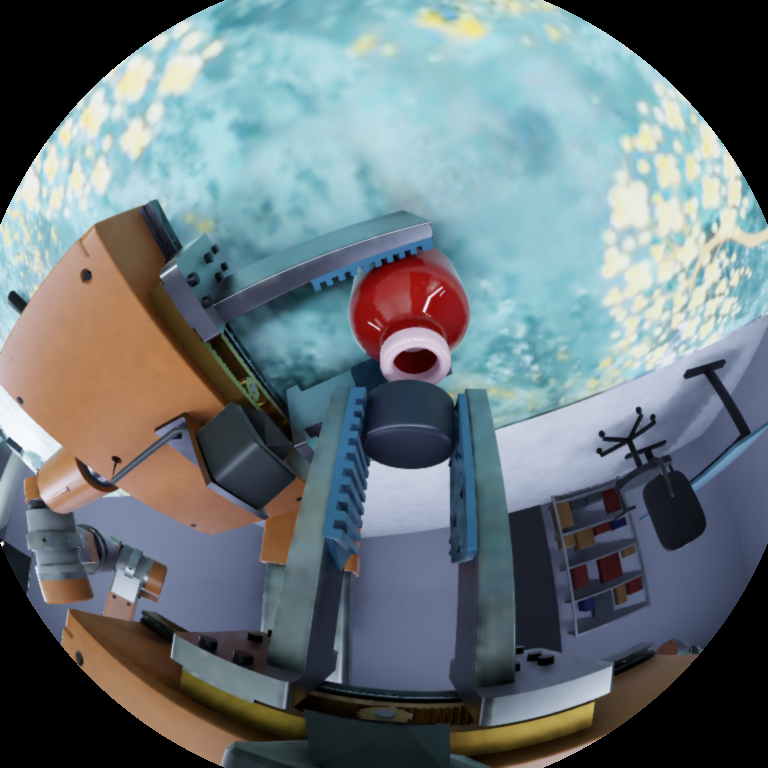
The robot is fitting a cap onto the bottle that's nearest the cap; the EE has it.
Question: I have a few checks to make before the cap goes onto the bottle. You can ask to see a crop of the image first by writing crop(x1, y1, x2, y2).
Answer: crop(330, 310, 510, 490)
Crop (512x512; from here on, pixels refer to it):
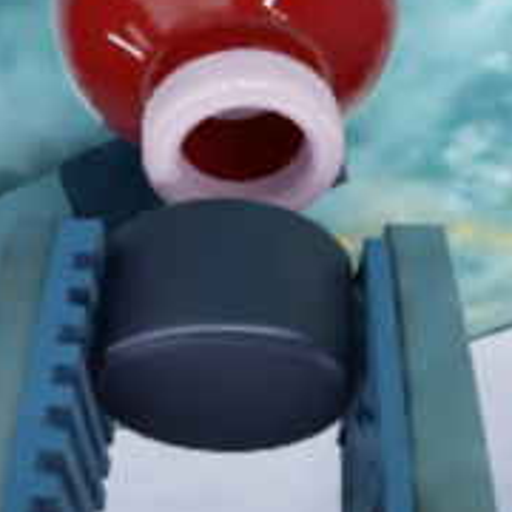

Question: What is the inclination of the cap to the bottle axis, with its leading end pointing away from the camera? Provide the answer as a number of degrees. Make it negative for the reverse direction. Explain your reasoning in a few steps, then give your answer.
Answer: If it were straight, the cap would be seen about 53° from end-on
It's seen about 54° from end-on
Its tail end leans 54 - 53 = 1° away from the camera, so its leading end points towards the camera
So: -1

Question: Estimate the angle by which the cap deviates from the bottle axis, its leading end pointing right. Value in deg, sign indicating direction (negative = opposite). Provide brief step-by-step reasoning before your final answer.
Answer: Leading end at [226, 280]
10 mm back along its center line: [222, 365]
If it were straight, that would be at [232, 364]
The difference has a component of 10.5 px left
At about 10.56 px/mm, that's 10.5 / 10.56 = 1.0 mm
Its tail end leans asin(1.0 / 10) = 6° that way, so its leading end points right
So: 6

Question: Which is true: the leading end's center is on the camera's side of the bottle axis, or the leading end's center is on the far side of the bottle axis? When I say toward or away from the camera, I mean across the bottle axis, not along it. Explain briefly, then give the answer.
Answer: Leading end at [226, 280], bottle at [244, 163]
Gap along the axis ≈ 11.2 mm
Pushed straight on, it lands at [220, 200]
Its miss has a component of 34.2 px away from the camera
Scale that way ≈ 6.41 px/mm
Offset = 34.2 / 6.41 = 5.3 mm
So: far side
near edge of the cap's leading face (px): [216, 195]
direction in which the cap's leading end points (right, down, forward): [0.09, -0.76, 0.65]
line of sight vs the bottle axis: 45 degrees
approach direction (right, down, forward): [0.00, -0.74, 0.67]
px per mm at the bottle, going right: 9.4
